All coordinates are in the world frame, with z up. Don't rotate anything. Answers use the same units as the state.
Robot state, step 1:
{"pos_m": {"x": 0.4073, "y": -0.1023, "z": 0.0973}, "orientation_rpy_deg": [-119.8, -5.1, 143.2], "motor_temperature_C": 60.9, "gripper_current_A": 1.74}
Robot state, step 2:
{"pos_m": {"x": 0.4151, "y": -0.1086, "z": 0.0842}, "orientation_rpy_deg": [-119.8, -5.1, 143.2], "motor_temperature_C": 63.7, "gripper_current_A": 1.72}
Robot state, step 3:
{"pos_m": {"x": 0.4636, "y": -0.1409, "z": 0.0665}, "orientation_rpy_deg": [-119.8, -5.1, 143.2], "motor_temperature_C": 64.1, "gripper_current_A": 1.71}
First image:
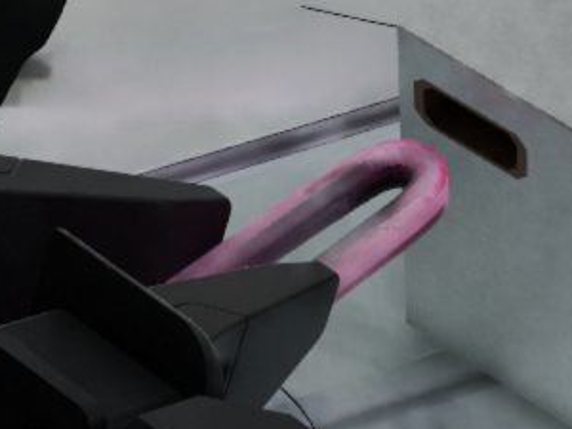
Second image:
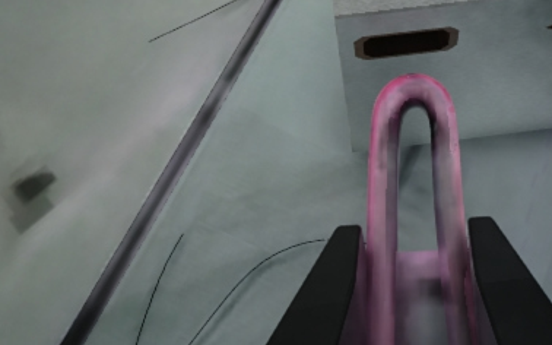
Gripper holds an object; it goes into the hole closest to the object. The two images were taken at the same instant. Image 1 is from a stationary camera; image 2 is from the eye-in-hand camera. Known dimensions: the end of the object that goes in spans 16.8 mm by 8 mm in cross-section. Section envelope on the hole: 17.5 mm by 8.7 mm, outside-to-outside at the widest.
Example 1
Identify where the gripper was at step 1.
{"x": 0.4073, "y": -0.1023, "z": 0.0973}
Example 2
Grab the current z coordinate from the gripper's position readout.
0.0665 m
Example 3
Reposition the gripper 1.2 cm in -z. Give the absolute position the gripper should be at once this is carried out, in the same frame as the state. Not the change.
{"x": 0.4636, "y": -0.1409, "z": 0.0545}
